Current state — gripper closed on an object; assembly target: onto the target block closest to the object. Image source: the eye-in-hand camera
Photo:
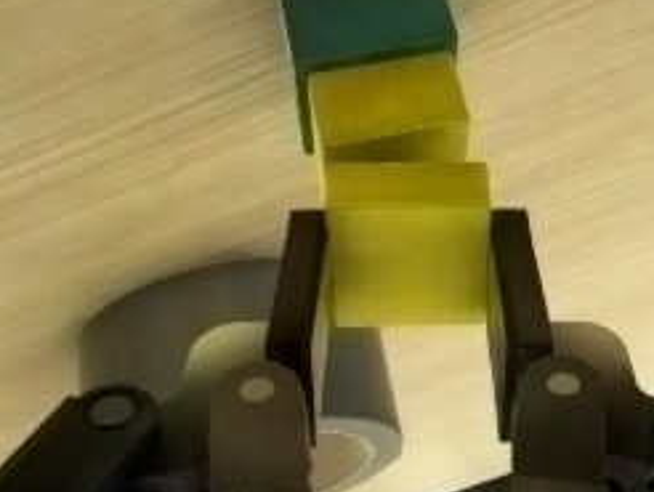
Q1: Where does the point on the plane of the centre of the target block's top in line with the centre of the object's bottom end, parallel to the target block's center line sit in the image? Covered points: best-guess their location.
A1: (395, 165)
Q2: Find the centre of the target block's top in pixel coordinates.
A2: (397, 178)
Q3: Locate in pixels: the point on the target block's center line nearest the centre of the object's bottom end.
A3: (410, 235)
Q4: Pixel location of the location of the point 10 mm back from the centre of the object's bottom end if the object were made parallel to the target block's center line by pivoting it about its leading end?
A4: (421, 273)
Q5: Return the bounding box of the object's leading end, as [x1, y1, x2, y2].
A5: [327, 158, 488, 282]
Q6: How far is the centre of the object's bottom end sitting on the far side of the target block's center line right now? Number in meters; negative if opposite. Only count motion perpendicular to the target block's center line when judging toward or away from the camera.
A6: -0.0050
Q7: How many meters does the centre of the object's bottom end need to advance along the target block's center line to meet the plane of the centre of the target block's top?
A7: 0.0122 m
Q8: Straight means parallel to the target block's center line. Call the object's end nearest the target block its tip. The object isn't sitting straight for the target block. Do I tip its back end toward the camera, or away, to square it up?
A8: Away
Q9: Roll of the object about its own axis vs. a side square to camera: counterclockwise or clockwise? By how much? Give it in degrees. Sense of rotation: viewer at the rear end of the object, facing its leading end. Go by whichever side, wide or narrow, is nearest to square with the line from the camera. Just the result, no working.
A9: counterclockwise, 1°
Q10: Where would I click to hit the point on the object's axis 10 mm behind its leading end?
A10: (409, 265)
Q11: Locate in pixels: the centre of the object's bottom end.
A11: (409, 223)
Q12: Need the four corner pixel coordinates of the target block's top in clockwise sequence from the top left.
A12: (320, 148), (473, 121), (463, 203), (327, 230)
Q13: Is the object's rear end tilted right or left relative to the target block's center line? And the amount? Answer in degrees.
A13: left, 10°
